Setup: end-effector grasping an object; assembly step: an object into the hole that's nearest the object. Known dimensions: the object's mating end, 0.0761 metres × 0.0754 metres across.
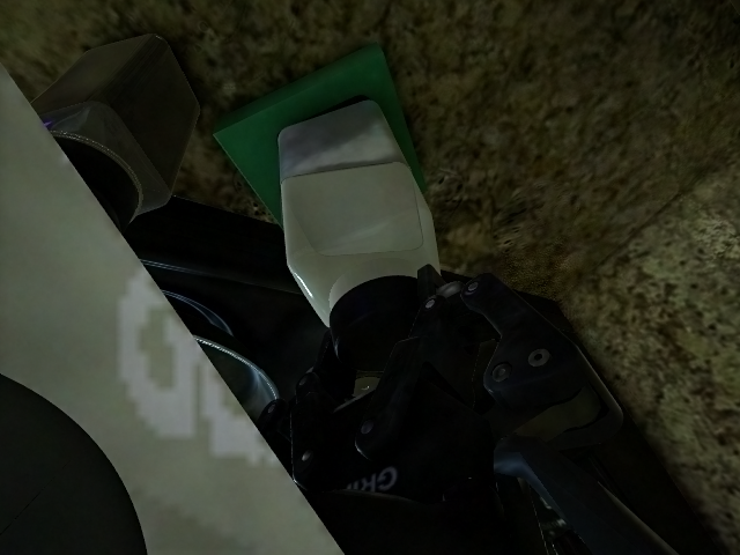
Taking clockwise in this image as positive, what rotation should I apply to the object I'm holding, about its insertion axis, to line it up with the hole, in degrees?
-7°
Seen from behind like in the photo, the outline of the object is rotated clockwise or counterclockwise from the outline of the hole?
clockwise
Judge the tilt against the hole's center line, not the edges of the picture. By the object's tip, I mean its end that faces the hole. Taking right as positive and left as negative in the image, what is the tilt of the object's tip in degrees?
-2°
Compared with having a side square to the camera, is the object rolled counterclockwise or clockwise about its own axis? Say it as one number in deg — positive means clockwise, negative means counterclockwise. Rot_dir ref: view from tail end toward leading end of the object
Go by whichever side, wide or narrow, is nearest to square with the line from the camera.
-3
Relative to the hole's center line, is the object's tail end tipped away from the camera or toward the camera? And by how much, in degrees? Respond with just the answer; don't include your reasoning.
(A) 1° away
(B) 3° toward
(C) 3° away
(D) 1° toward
C
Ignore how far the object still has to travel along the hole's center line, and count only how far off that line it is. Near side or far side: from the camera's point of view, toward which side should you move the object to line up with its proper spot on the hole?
Far side
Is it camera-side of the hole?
Yes.
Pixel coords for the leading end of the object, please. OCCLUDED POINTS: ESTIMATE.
[339, 157]
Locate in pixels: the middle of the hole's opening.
[339, 158]
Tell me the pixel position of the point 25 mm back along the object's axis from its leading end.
[345, 176]
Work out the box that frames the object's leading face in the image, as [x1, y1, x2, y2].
[274, 95, 394, 208]
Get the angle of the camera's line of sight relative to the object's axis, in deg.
32
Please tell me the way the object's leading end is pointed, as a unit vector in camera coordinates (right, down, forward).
[-0.20, -0.73, 0.65]
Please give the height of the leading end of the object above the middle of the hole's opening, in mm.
7
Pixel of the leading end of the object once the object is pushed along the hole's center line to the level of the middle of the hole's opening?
[338, 153]
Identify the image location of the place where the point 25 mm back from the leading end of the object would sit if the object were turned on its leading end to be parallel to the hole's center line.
[343, 174]
